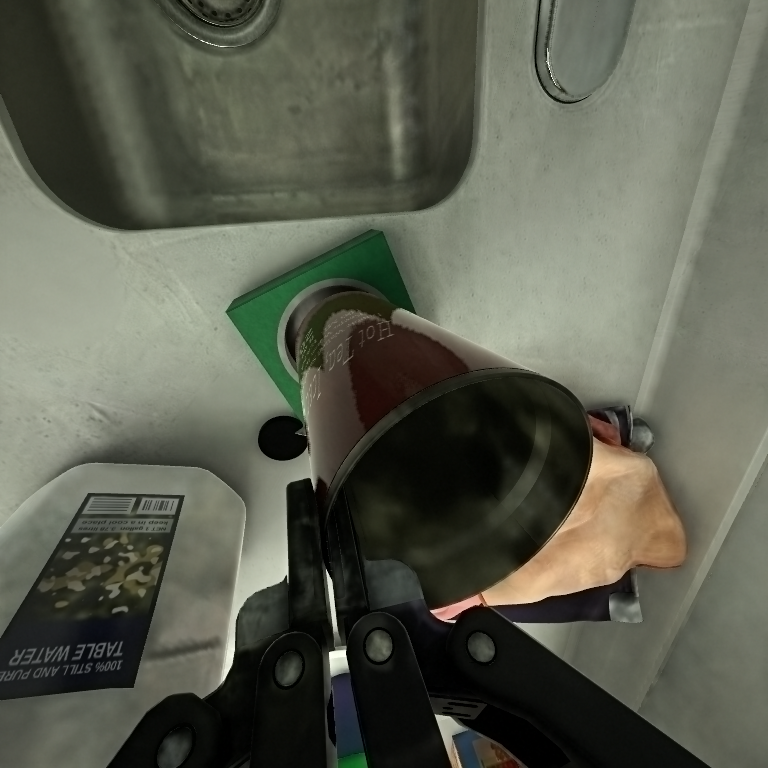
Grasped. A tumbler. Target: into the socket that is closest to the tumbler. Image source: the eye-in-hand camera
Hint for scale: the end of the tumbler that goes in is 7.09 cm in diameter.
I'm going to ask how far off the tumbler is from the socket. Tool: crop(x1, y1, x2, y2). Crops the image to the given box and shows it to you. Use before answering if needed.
crop(130, 190, 520, 580)
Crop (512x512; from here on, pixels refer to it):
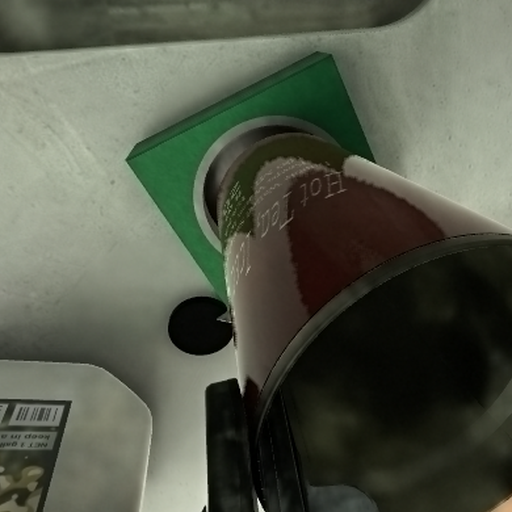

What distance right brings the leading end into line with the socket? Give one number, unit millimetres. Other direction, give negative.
-4.5

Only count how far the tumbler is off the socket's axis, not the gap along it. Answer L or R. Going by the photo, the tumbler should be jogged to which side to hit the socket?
L

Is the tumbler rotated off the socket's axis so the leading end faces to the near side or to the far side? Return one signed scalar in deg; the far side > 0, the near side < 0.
-3

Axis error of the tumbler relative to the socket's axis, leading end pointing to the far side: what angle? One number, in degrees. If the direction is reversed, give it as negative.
-3
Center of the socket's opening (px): (277, 199)
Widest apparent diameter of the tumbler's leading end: 145 px
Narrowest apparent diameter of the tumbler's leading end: 133 px
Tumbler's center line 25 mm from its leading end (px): (304, 224)
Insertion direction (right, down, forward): [-0.22, -0.42, 0.88]
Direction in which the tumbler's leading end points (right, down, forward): [-0.32, -0.42, 0.85]
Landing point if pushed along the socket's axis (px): (286, 195)
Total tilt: 6 degrees
